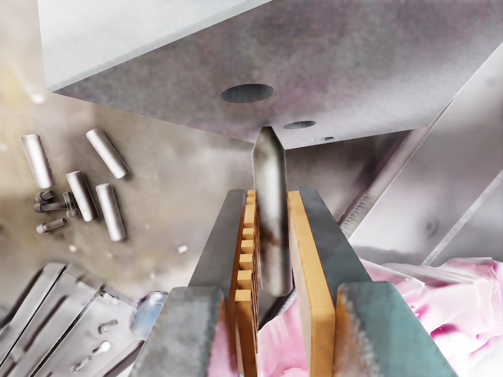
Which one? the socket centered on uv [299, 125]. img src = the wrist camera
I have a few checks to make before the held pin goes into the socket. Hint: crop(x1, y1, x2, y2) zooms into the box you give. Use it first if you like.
crop(140, 90, 330, 280)
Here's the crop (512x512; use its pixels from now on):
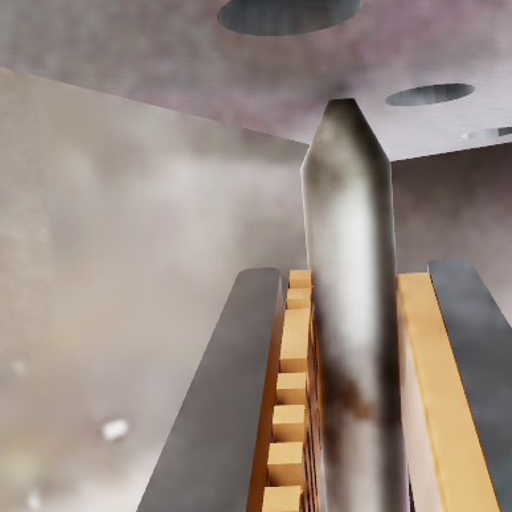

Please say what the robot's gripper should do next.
Tilt the held pin's rear end 3° right and 9° towards the camera, pivoting on its leading end. Move the held pin 8.4 mm right and 7.7 mm away from the camera. Then push it straight in.

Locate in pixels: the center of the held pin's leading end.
[341, 99]

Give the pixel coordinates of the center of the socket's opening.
[429, 95]

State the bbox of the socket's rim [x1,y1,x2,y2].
[384, 83, 475, 106]

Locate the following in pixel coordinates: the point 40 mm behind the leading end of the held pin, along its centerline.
[367, 504]

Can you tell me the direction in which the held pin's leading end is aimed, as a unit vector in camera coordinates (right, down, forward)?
[-0.07, -0.98, -0.16]

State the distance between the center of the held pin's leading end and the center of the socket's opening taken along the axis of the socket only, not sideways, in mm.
0.9 mm

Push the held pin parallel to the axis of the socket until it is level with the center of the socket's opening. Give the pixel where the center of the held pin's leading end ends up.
[340, 89]
